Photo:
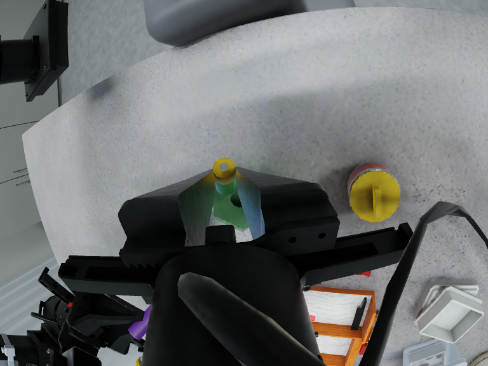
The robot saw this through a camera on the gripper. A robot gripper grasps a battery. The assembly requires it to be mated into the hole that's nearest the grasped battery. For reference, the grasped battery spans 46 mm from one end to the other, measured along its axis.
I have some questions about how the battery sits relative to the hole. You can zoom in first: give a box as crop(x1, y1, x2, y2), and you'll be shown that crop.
crop(170, 120, 270, 220)
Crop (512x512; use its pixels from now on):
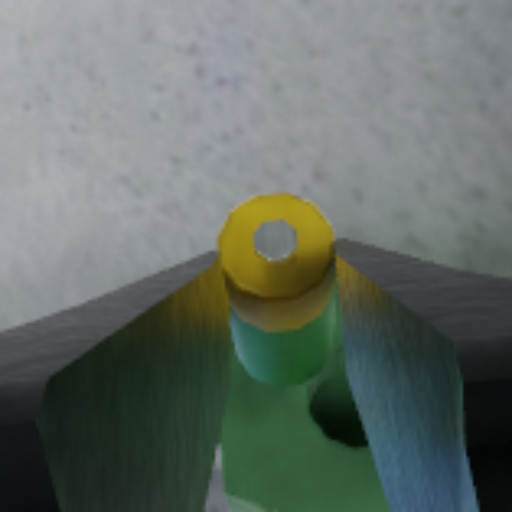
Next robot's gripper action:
Move the battery 13.8 mm right and 5.5 mm closer to the camera. Then slide it straight in.
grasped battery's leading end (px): (284, 342)
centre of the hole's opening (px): (361, 394)
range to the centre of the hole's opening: 22.1 cm
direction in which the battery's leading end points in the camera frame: [-0.05, 0.32, 0.95]
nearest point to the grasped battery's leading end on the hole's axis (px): (364, 375)
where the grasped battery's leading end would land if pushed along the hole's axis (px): (286, 363)
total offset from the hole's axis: 14.8 mm
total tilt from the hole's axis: 1°
